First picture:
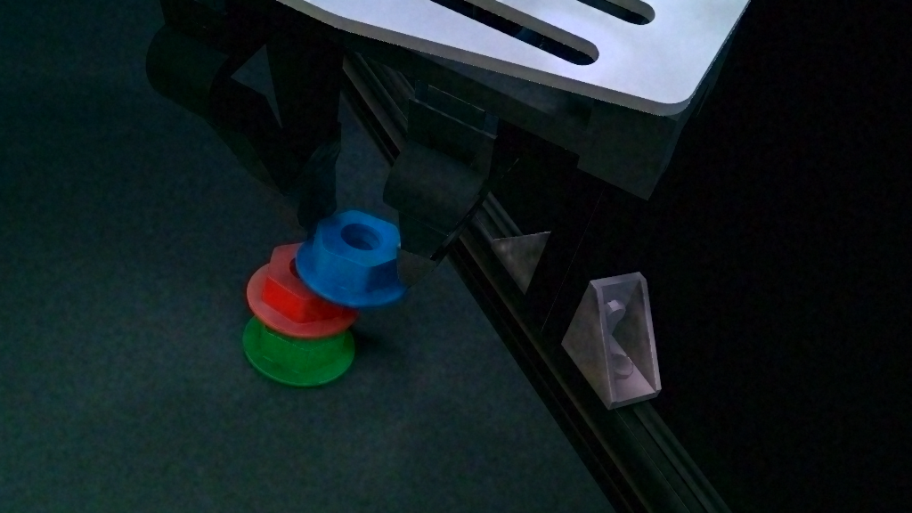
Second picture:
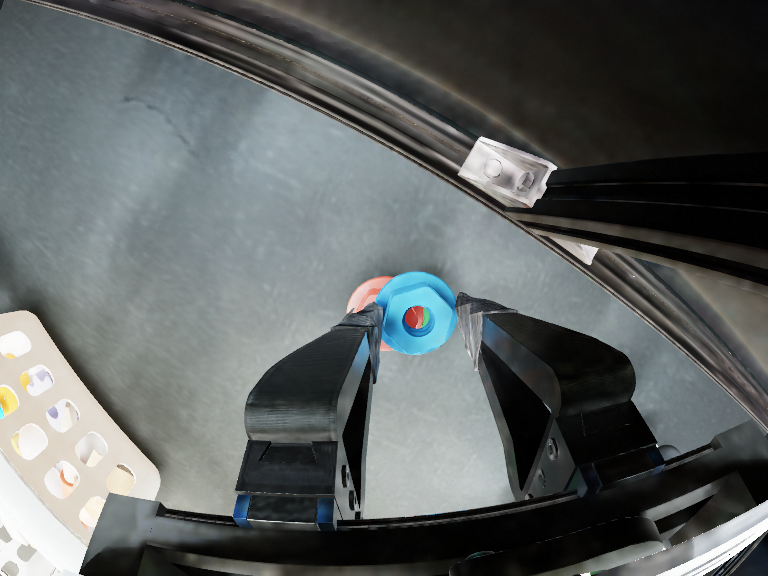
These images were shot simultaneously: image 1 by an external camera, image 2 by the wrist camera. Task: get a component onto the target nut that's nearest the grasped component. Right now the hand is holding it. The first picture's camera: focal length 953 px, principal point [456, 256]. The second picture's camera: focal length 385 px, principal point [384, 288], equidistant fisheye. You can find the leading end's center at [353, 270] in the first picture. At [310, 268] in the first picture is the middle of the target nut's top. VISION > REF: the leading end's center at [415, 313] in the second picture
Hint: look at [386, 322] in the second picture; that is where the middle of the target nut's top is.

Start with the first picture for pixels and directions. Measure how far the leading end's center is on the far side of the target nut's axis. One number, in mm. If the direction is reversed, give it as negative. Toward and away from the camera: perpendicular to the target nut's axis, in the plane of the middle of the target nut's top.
-1.6
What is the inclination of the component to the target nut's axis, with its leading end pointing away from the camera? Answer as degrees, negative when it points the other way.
-4
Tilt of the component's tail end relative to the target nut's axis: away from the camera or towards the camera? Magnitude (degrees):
Away, 4°
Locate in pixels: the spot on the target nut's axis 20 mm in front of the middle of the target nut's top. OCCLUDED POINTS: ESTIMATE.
[321, 216]
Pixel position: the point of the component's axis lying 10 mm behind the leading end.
[360, 244]
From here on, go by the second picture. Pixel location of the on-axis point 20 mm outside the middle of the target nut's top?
[388, 338]
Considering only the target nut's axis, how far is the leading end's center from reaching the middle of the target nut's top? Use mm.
4.1 mm
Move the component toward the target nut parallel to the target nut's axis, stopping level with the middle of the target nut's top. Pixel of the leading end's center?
[414, 310]
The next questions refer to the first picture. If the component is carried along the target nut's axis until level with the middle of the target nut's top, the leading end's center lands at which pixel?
[350, 281]
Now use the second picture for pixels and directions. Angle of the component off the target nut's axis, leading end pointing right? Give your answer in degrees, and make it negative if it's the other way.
1
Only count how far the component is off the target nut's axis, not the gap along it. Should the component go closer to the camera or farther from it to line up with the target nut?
Farther
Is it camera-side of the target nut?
Yes.
